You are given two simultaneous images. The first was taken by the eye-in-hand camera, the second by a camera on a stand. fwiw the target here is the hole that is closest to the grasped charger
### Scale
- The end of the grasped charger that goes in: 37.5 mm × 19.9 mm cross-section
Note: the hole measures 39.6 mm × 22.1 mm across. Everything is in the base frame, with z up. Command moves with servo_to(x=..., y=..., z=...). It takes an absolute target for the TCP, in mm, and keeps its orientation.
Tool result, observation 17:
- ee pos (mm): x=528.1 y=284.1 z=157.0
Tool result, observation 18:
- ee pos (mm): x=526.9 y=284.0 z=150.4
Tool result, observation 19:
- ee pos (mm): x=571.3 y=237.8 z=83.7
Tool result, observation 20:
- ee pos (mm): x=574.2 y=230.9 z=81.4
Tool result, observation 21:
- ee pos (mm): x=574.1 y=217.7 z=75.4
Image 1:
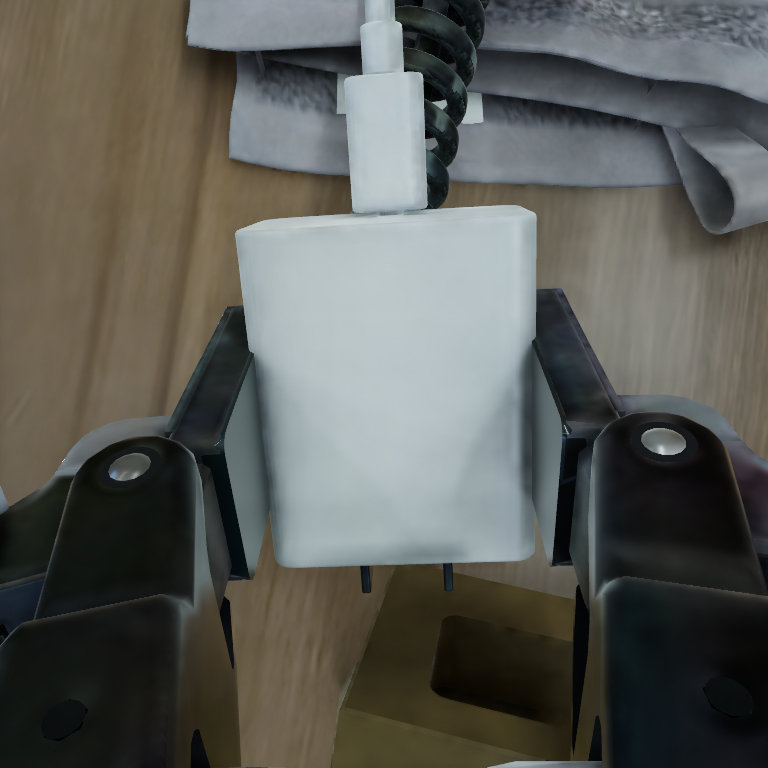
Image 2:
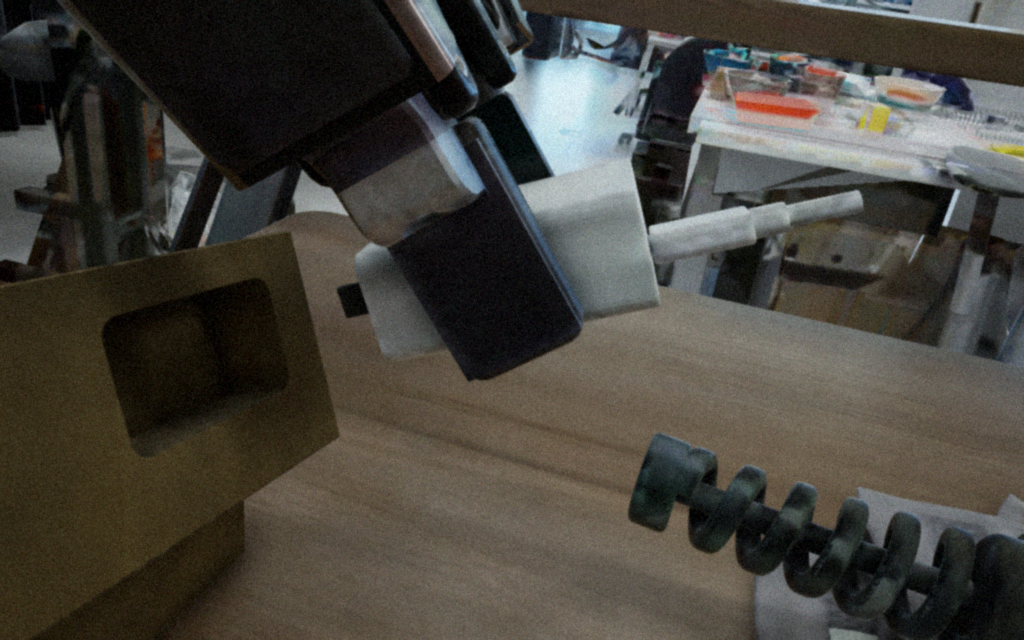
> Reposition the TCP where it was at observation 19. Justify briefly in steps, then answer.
Now at x=574.1 y=217.7 z=75.4
Move by x=-2.8 y=20.1 z=8.3
x: 574.1 - 2.8 = 571.3
y: 217.7 + 20.1 = 237.8
z: 75.4 + 8.3 = 83.7
So: servo_to(x=571.3, y=237.8, z=83.7)
